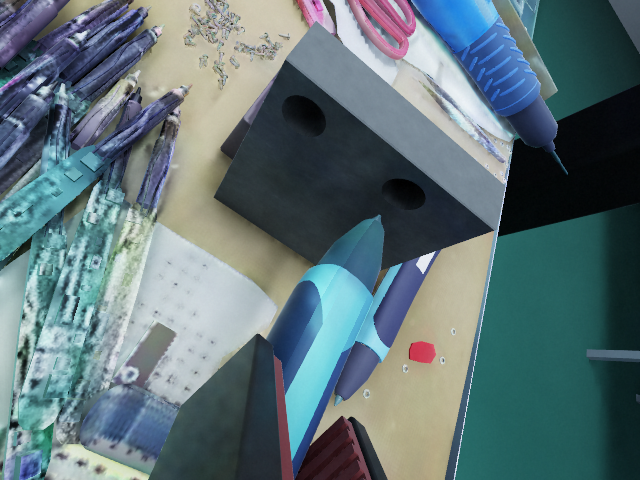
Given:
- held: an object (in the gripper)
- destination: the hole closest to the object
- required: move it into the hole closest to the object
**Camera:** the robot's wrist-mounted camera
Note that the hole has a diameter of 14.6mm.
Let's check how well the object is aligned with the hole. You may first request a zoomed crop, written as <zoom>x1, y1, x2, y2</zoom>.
<zoom>280, 110, 480, 310</zoom>
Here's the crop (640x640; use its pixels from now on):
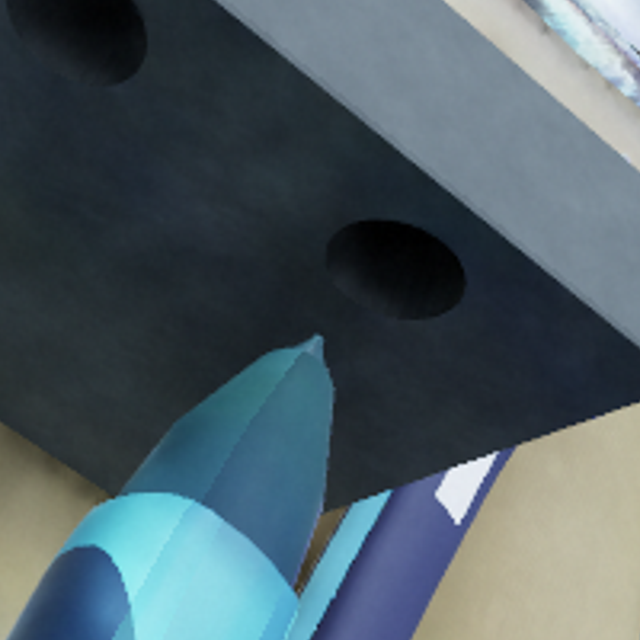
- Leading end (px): (318, 339)
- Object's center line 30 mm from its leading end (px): (191, 552)
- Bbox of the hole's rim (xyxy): [324, 219, 465, 319]
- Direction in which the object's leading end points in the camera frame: [0.47, -0.67, 0.57]
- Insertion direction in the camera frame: [0.40, -0.79, 0.47]
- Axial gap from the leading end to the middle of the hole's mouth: 7 mm
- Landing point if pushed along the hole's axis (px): (340, 288)
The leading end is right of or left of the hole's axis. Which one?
Left
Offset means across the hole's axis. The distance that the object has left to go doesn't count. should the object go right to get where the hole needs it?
yes
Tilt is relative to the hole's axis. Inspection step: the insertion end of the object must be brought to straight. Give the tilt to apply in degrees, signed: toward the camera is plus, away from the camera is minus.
8°
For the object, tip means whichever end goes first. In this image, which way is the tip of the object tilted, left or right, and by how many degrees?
Right, 6 degrees
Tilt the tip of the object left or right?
Left
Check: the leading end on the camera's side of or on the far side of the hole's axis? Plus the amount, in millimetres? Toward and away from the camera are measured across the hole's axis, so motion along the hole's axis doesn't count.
Far side, 6 mm
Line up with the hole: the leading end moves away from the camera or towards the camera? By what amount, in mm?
Towards, 6 mm
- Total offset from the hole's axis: 7 mm
